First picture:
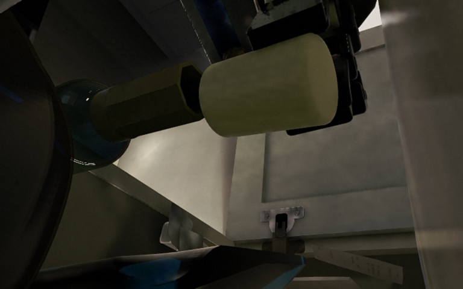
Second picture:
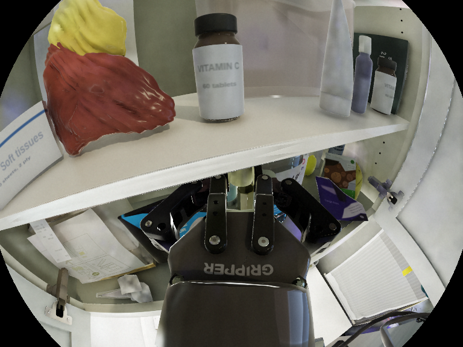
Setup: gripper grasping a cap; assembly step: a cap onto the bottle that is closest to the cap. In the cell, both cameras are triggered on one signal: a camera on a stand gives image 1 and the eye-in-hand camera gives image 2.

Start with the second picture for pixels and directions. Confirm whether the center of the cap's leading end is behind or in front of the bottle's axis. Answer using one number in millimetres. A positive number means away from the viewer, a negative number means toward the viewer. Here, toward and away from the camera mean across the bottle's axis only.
1.9
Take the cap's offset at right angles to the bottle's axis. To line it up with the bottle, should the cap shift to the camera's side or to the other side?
the camera's side
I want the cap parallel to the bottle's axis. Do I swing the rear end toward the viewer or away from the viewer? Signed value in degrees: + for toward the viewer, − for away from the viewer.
12
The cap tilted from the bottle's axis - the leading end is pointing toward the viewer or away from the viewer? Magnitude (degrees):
12° toward
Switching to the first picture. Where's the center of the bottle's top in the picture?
(195, 90)
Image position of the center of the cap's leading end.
(222, 101)
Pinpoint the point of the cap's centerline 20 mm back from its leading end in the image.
(276, 90)
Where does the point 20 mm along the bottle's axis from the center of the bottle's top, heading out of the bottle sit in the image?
(250, 73)
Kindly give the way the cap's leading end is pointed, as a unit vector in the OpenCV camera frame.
[-0.81, 0.09, 0.58]
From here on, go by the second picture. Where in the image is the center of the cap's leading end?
(241, 181)
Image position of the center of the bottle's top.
(246, 188)
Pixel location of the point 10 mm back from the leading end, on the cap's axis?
(241, 173)
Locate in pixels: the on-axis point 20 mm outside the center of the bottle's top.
(246, 174)
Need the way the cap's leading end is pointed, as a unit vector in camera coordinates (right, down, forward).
[0.01, 0.90, 0.43]
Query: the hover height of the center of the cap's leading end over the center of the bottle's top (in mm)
8.2
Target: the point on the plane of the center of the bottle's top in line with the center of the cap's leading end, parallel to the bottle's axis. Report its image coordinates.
(241, 187)
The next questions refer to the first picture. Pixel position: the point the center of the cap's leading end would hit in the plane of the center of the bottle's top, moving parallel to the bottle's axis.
(201, 107)
